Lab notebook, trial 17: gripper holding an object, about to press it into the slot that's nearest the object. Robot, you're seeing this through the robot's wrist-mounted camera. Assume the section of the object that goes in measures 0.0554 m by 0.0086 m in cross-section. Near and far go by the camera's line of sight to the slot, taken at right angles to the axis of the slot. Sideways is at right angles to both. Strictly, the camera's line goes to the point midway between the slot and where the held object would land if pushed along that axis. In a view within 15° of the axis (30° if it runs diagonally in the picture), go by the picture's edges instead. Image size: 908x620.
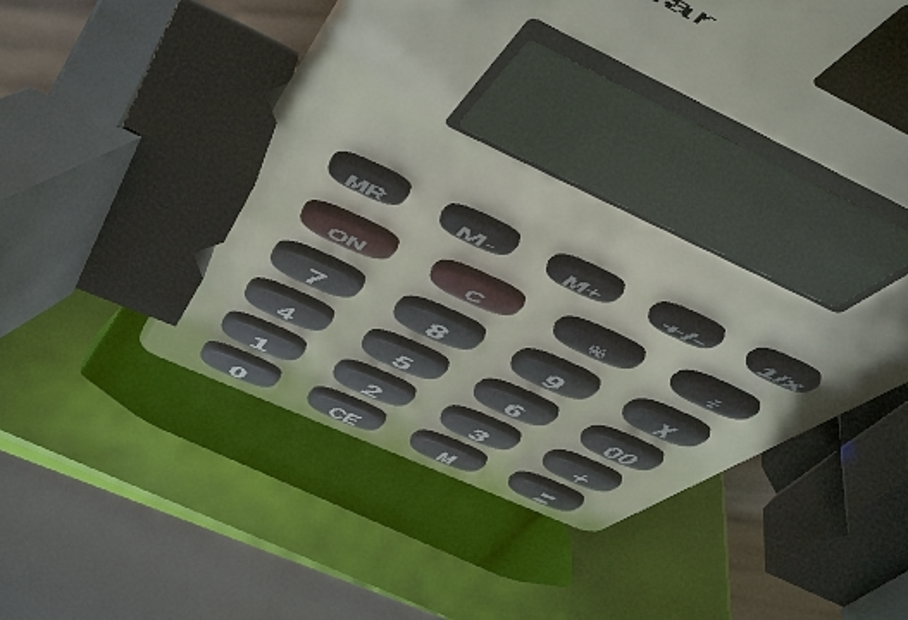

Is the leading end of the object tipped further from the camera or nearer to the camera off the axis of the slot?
Further

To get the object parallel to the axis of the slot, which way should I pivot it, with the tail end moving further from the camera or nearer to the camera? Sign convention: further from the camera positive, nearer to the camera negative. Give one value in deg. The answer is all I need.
14.1

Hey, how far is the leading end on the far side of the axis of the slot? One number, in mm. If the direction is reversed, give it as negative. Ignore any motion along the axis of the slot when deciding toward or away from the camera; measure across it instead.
0

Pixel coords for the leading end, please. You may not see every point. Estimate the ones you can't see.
(374, 421)

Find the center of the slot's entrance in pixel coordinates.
(346, 452)

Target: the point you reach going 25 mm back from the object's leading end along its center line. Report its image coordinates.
(479, 337)

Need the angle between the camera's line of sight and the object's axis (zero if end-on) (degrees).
29.8

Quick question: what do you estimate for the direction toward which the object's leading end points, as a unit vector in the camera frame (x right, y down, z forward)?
[-0.41, 0.38, 0.83]

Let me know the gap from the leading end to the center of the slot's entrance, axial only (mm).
7

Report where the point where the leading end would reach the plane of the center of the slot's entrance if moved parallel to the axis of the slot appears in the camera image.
(345, 451)

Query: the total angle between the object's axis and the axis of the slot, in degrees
14.6
